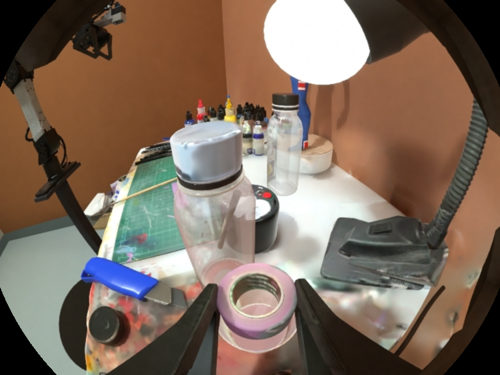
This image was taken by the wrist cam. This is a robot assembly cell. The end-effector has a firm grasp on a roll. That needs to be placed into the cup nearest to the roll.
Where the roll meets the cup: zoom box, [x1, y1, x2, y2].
[180, 190, 350, 360]
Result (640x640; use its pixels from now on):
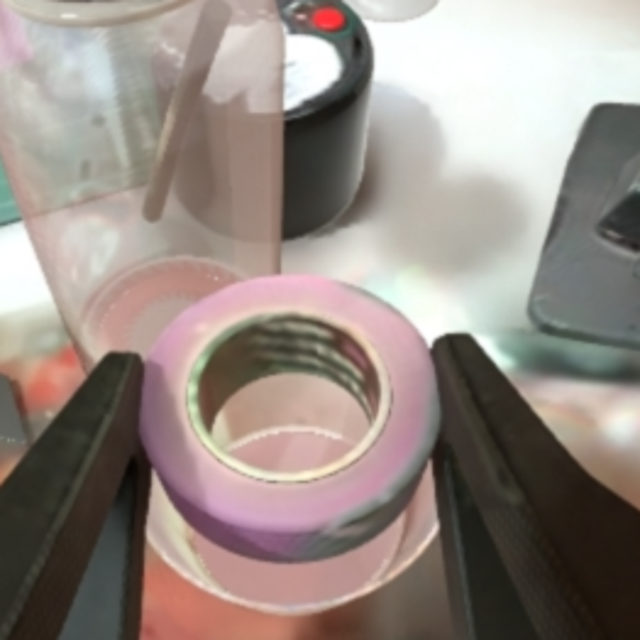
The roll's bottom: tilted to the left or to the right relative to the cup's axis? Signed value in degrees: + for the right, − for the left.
0
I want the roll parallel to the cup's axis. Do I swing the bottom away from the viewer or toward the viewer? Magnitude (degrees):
5° away
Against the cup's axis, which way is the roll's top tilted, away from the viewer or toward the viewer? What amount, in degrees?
5° away
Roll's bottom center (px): (291, 439)
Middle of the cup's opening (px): (290, 451)
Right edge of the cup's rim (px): (453, 437)
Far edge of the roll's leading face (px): (287, 331)
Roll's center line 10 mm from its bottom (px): (290, 412)
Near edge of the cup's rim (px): (296, 606)
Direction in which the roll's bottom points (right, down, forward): [0.05, 0.87, 0.49]
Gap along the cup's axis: 6 mm
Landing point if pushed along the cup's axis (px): (291, 449)
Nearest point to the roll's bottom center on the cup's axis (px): (290, 441)
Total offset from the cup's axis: 0 mm
